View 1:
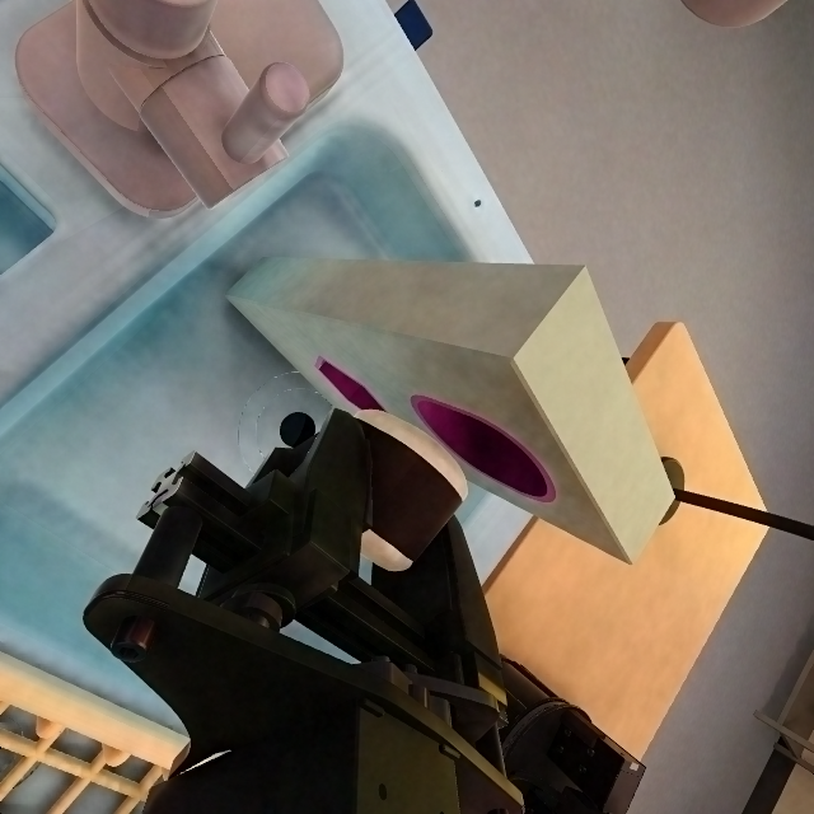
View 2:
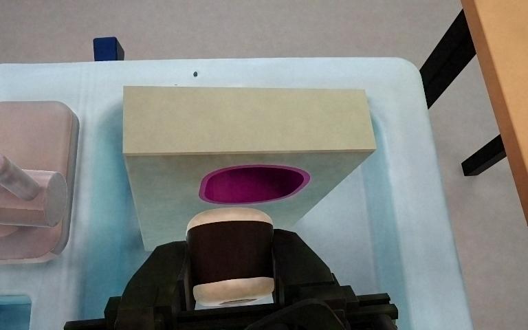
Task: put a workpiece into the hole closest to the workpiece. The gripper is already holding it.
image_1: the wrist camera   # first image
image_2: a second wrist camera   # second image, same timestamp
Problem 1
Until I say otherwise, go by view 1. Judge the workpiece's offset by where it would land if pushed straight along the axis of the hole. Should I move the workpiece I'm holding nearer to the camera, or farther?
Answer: I should move it nearer.
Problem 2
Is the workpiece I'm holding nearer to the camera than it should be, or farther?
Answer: It's farther than it should be.
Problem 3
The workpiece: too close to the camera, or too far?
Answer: Too far
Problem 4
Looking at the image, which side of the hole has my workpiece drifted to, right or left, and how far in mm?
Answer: Left, 14.5 mm
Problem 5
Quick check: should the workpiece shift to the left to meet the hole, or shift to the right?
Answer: It should shift to the right.
